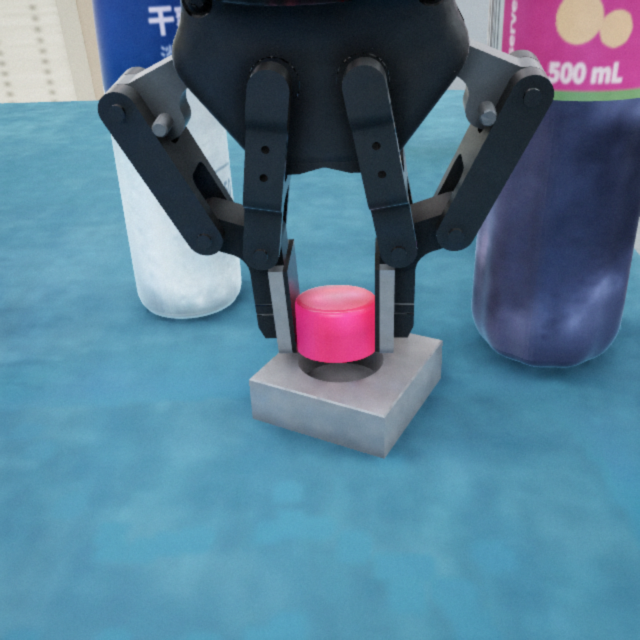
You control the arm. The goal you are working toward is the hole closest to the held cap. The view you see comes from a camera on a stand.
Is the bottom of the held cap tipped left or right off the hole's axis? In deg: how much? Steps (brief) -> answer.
Bottom at (337,345)
10 mm back along its center line: (336,320)
If it were straight, that would be at (336,321)
The difference has a component of 0.1 px right
At about 2.74 px/mm, that's 0.1 / 2.74 = 0.0 mm
Its upper end leans asin(0.0 / 10) = 0° that way
Answer: 0°
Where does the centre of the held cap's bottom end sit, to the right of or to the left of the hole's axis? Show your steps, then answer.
Bottom at (337,345), hole at (340,358)
Gap along the axis ≈ 4.5 mm
Pushed straight in, it lands at (337,355)
Its miss has a component of 3.1 px left
Scale that way ≈ 2.68 px/mm
Offset = 3.1 / 2.68 = 1.2 mm
Answer: Left
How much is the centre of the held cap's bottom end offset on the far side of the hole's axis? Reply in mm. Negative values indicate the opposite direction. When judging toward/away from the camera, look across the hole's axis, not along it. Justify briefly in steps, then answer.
Bottom at (337,345), hole at (340,358)
Gap along the axis ≈ 4.5 mm
Pushed straight in, it lands at (337,355)
Its miss has a component of 3.0 px to the far side
Scale that way ≈ 1.4 px/mm
Offset = 3.0 / 1.4 = 2.1 mm
Answer: 2.1
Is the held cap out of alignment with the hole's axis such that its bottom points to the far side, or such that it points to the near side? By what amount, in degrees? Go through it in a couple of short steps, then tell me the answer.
If it were straight, the held cap would be seen about 59° from end-on
It's seen about 66° from end-on
Its upper end leans 66 - 59 = 7° to the far side, so its bottom points to the near side
Answer: Near side, 7°
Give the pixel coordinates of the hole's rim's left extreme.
(297,359)
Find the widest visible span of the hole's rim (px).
86 px
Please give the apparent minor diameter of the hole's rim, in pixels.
45 px
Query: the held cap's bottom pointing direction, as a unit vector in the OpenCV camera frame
[0.03, 0.93, 0.38]
